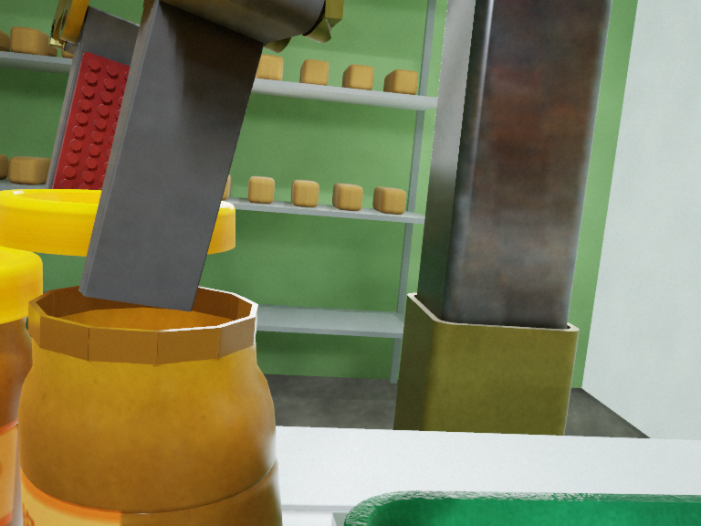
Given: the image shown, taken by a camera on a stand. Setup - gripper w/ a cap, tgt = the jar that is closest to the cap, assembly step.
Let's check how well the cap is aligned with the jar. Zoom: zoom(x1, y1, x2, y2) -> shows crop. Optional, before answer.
zoom(0, 140, 370, 510)
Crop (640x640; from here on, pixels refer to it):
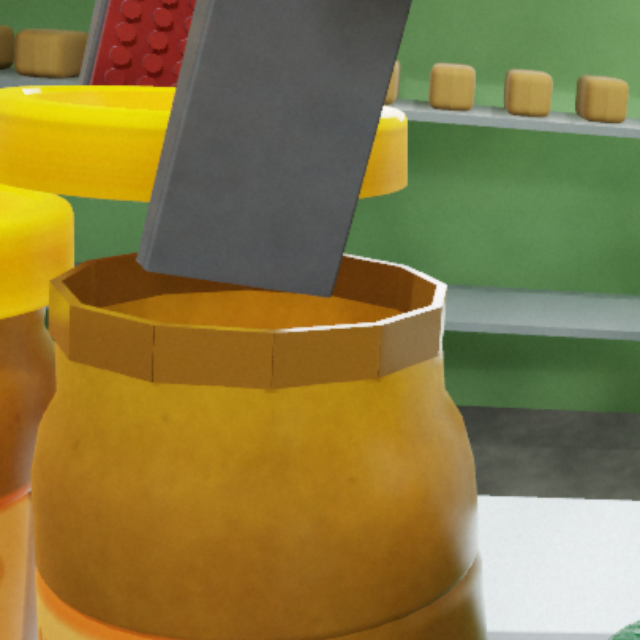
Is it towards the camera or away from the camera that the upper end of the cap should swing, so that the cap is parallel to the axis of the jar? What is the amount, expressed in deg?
0°
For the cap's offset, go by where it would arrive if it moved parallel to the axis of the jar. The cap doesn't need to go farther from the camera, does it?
No, it doesn't.
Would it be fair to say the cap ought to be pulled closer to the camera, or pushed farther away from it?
pulled
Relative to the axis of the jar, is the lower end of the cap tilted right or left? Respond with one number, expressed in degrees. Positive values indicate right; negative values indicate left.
1
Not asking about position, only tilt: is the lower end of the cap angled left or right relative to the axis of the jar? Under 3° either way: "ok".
ok
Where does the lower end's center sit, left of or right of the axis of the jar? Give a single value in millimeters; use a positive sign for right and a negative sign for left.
-8.0
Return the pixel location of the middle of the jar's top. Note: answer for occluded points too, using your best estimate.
x=259, y=282
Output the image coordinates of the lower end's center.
x=205, y=173
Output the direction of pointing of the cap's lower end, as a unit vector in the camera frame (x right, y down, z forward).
[-0.07, 0.99, 0.14]
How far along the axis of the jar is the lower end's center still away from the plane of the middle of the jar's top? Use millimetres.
12.6 mm
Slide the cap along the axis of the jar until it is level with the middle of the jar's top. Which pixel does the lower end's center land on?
x=202, y=257
